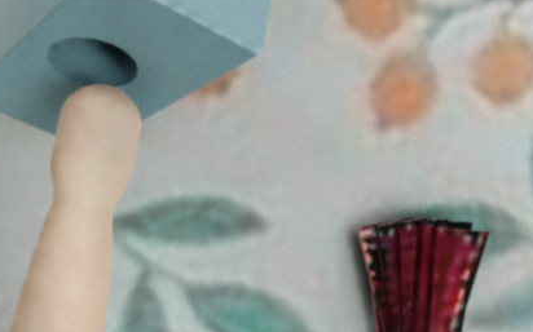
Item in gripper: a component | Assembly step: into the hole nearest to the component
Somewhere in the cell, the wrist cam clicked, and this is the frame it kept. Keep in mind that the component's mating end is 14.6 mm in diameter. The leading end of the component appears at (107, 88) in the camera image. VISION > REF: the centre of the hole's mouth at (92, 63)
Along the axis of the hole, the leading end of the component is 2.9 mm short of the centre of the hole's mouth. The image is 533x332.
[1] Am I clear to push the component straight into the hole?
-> Not yet. Tilt the component's rear end 3° towards the camera, pivoting on its leading end. Move the component 3.5 mm left and 2.3 mm towards the camera. Then guide it straight in.
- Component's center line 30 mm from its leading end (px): (74, 246)
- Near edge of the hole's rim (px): (96, 39)
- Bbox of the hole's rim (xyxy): [47, 37, 137, 87]
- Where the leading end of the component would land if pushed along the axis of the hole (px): (110, 74)
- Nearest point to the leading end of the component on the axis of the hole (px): (89, 78)
